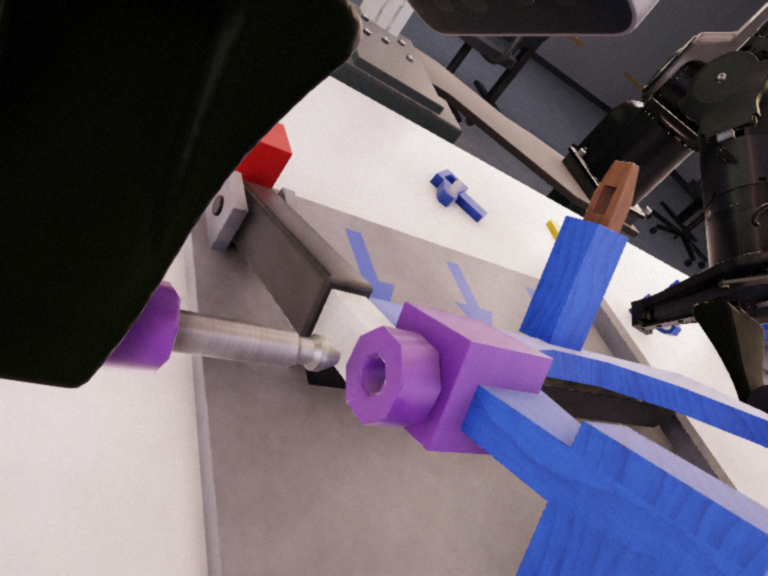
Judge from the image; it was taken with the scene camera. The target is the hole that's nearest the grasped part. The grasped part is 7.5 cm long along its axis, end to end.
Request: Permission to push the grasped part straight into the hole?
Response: Not yet. Move the grasped part 3.1 mm down in the image and 1.9 mm away from the camera. Then push it straight in.
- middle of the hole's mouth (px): x=372, y=374
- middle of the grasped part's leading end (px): x=336, y=356
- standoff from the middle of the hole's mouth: 11.8 mm
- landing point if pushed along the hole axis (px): x=378, y=361
